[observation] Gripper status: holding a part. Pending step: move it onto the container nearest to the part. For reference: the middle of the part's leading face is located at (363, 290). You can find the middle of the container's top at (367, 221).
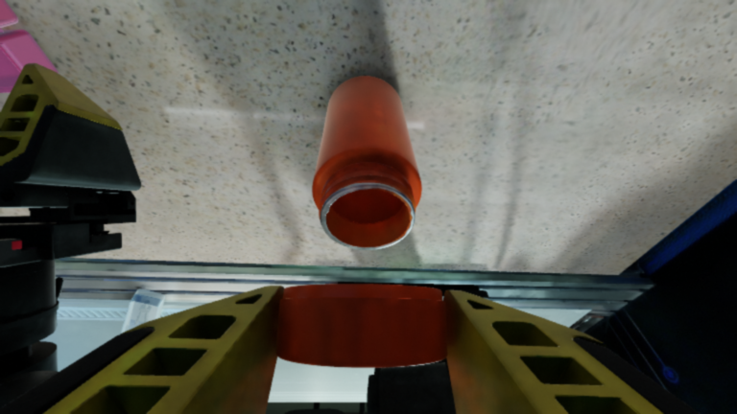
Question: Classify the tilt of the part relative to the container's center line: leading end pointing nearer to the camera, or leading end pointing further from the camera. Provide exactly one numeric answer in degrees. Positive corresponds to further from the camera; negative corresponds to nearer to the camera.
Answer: -26

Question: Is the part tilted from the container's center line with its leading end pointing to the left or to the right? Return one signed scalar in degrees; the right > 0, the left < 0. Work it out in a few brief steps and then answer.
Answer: Leading end at (363, 290)
10 mm back along its center line: (362, 324)
If it were straight, that would be at (363, 320)
The difference has a component of 0.9 px to the left
At about 3.26 px/mm, that's 0.9 / 3.26 = 0.3 mm
Its rear end leans asin(0.3 / 10) = 2° that way, so its leading end points to the right
=> 2

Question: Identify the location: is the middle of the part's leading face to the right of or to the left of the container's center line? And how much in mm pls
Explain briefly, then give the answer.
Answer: Leading end at (363, 290), container at (367, 221)
Gap along the axis ≈ 36.4 mm
Pushed straight on, it lands at (362, 212)
Its miss has a component of 5.0 px to the left
Scale that way ≈ 2.35 px/mm
Offset = 5.0 / 2.35 = 2.1 mm
=> left, 2.1 mm

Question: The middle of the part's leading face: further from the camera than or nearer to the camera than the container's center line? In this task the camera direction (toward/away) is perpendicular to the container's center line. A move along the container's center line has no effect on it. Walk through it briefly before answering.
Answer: Leading end at (363, 290), container at (367, 221)
Gap along the axis ≈ 36.4 mm
Pushed straight on, it lands at (362, 212)
Its miss has a component of 9.2 px nearer to the camera
Scale that way ≈ 1.64 px/mm
Offset = 9.2 / 1.64 = 5.6 mm
=> nearer
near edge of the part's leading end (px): (360, 283)
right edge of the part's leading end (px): (439, 291)
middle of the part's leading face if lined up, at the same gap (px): (369, 299)
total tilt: 26°
